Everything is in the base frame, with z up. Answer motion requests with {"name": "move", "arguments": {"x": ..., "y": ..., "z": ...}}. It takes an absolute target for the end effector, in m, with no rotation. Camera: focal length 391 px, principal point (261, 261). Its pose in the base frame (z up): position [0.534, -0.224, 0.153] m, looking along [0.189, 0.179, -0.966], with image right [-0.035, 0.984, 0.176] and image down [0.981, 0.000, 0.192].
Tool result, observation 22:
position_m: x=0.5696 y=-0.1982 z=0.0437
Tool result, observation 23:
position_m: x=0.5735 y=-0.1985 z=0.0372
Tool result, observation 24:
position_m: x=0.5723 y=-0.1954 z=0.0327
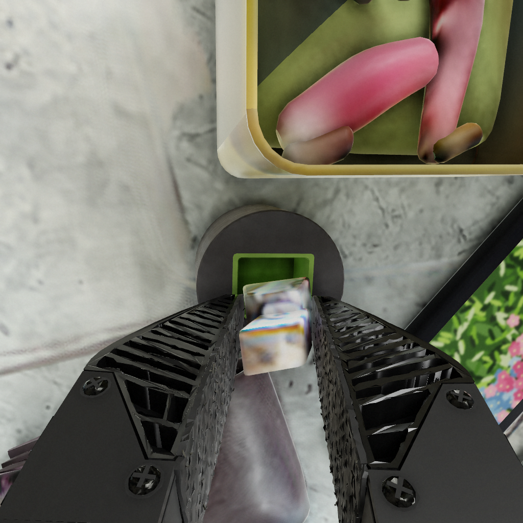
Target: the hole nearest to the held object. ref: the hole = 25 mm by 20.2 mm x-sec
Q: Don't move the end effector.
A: {"name": "move", "arguments": {"x": 0.5723, "y": -0.1954, "z": 0.0327}}
